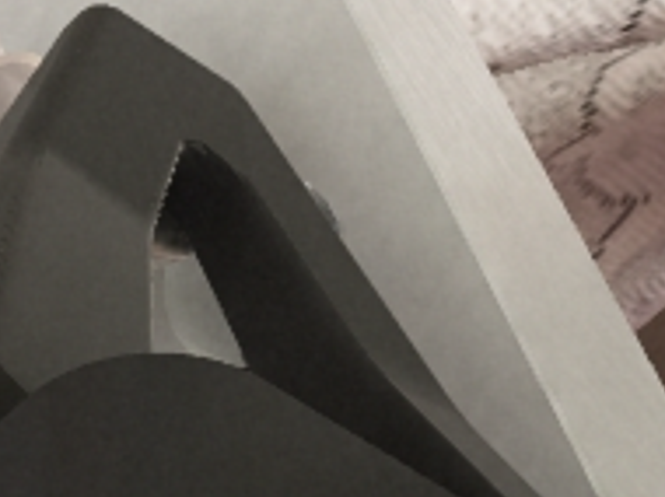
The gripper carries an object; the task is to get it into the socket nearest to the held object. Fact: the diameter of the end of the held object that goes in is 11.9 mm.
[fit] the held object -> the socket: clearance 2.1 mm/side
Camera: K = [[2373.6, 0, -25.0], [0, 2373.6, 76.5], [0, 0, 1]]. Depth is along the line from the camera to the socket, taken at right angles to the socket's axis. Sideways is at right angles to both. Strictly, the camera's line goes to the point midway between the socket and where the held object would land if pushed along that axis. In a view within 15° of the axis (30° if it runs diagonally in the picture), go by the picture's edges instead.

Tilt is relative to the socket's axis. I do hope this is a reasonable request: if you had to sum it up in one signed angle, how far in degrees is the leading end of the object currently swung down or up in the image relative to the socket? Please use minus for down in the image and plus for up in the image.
+7°
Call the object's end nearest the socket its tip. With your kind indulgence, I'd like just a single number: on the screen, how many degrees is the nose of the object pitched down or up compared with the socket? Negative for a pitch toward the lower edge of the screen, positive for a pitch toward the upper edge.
+7°
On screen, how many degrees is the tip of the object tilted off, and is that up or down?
7°, up
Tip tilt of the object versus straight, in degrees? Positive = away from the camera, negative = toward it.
-7°
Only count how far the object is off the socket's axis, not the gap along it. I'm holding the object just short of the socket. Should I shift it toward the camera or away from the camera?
I should shift it away from the camera.
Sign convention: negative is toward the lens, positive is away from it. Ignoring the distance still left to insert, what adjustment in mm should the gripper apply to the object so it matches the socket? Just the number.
1.5
